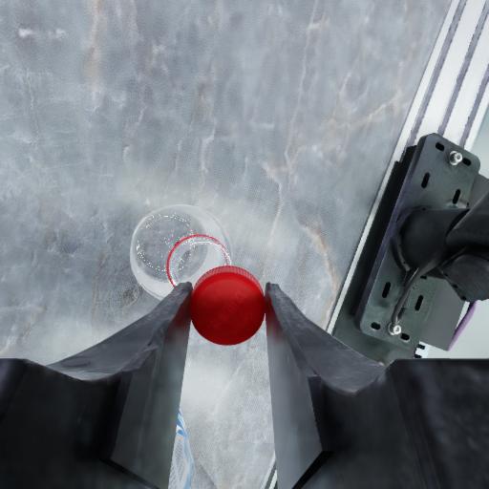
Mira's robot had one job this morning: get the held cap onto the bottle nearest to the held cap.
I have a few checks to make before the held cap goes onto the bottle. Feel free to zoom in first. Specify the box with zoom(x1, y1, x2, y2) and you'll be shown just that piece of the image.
zoom(100, 210, 290, 400)
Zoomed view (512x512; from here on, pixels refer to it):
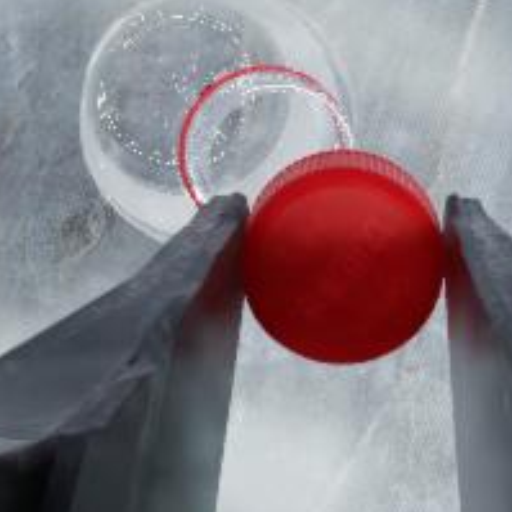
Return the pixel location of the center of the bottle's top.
(278, 161)
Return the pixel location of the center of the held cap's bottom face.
(343, 246)
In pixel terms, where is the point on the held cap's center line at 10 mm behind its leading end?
(342, 268)
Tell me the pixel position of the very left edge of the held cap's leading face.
(243, 245)
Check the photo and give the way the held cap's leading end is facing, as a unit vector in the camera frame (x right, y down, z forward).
[-0.04, -0.15, 0.99]
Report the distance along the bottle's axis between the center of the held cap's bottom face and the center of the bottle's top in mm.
Hard to tell from nearly end-on: probably 0 to 13 mm. A side view would help.
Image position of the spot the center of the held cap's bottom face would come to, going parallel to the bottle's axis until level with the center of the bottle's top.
(326, 231)
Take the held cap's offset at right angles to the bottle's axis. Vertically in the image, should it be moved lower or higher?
Higher
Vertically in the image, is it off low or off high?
Low
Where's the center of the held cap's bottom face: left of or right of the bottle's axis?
right
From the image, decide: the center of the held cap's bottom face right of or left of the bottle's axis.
right
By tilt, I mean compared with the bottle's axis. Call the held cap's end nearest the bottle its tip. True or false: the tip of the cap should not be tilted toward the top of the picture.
True
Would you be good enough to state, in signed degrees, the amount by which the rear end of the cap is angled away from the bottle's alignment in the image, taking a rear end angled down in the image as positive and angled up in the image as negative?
+4°
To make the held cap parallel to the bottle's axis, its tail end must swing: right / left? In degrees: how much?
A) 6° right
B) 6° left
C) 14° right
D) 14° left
C
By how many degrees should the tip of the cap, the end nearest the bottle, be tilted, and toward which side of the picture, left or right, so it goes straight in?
14° to the left
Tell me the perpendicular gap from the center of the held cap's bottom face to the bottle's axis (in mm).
13 mm
